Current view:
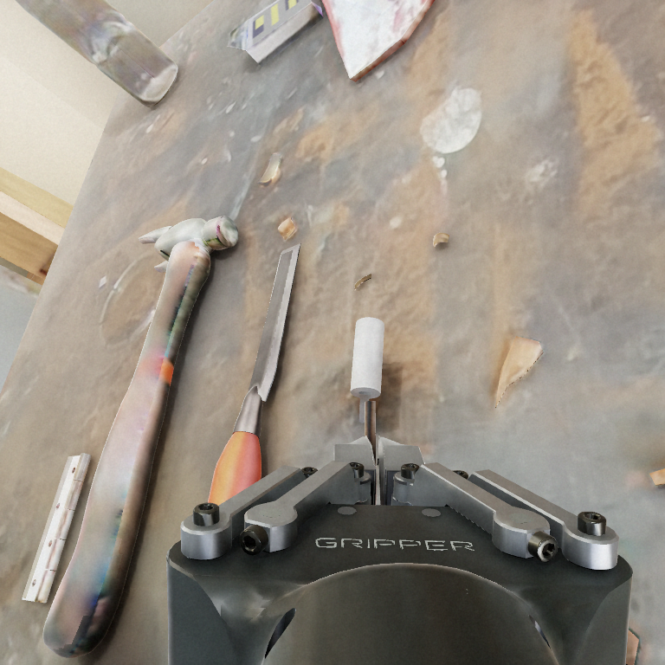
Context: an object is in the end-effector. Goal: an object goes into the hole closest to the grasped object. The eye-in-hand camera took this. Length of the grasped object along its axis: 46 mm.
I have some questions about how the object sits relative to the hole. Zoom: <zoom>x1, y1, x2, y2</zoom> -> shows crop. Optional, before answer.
<zoom>320, 360, 420, 460</zoom>
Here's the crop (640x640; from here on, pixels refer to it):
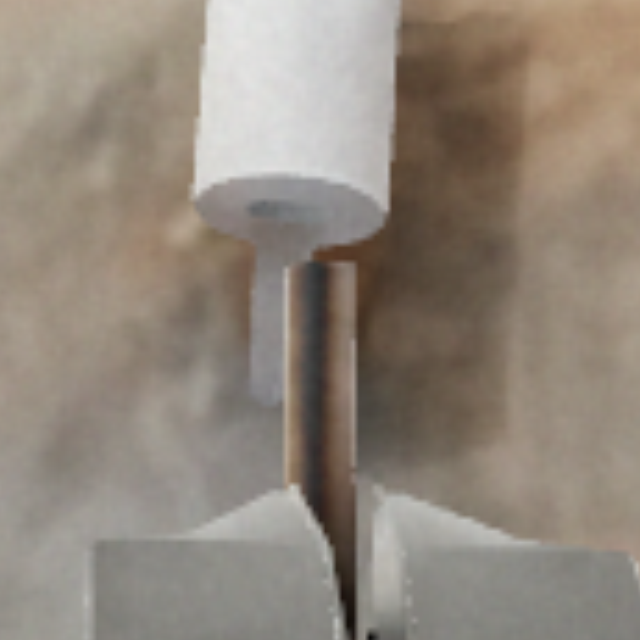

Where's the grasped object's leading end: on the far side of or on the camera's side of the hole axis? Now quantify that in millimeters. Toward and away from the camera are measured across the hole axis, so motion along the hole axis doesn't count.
far side, 0.1 mm

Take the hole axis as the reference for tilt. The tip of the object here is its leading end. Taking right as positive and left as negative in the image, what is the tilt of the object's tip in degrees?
-4°

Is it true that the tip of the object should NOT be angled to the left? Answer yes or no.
yes

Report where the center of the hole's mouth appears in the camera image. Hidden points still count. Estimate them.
(289, 211)

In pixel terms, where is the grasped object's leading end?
(319, 265)

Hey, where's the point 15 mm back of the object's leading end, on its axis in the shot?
(323, 490)

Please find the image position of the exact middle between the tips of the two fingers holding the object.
(325, 506)

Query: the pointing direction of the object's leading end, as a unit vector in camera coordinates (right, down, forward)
[0.02, -0.88, 0.48]

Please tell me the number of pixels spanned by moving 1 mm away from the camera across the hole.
5.9

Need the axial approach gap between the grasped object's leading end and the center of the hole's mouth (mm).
3.5 mm

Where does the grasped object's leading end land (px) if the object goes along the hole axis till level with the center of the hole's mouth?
(322, 214)
